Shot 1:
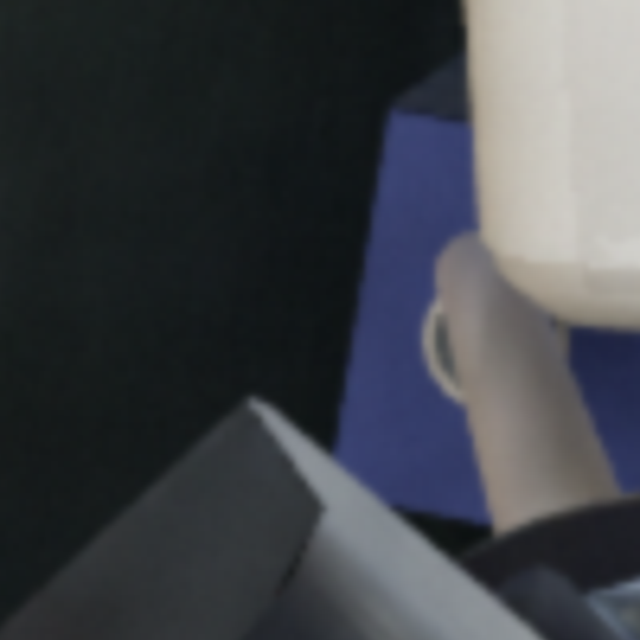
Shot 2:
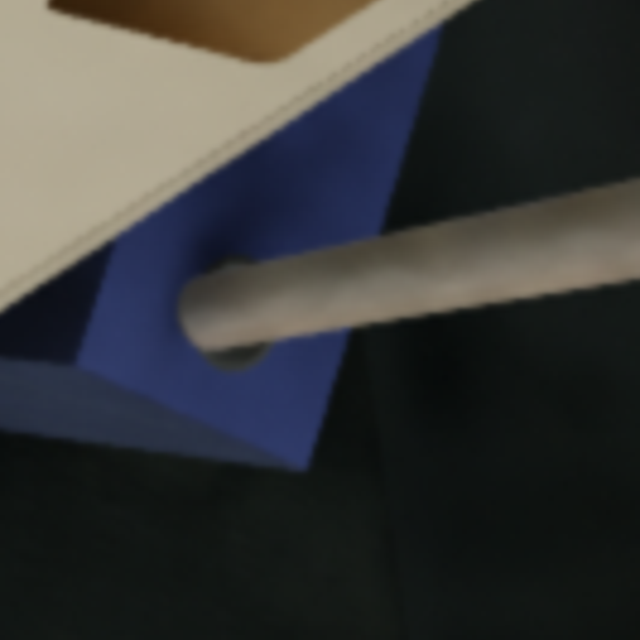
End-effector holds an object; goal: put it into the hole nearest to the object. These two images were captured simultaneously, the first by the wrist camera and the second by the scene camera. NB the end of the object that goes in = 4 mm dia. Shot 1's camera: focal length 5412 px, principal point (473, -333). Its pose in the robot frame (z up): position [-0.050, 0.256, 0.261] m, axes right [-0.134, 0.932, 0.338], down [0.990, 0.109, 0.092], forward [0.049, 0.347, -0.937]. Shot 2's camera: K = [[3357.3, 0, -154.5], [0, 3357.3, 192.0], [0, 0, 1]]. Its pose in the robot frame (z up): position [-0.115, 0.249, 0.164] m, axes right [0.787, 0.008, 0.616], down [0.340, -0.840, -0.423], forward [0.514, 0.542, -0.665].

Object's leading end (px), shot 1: (479, 270)
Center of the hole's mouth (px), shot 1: (495, 340)
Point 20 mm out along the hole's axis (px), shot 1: (420, 426)
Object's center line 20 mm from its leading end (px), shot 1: (518, 393)
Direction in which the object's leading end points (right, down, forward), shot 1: [-0.07, -0.11, 0.99]
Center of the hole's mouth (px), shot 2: (235, 313)
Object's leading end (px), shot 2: (194, 315)
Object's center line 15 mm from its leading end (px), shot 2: (431, 269)
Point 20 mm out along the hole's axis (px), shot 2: (527, 336)
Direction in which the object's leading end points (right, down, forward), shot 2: [-0.63, 0.17, 0.76]
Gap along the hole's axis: 0 mm
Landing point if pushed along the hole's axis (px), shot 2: (189, 315)
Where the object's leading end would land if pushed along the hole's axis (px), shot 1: (480, 269)

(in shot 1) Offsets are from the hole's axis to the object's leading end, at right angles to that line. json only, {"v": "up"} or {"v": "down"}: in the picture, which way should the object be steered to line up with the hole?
{"v": "down"}

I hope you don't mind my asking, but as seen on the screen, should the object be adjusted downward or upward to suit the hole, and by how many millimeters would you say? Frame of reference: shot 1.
Downward, 3 mm

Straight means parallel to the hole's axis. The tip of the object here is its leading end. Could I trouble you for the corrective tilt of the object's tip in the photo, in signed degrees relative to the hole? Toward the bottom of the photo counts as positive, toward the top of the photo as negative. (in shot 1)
+4°
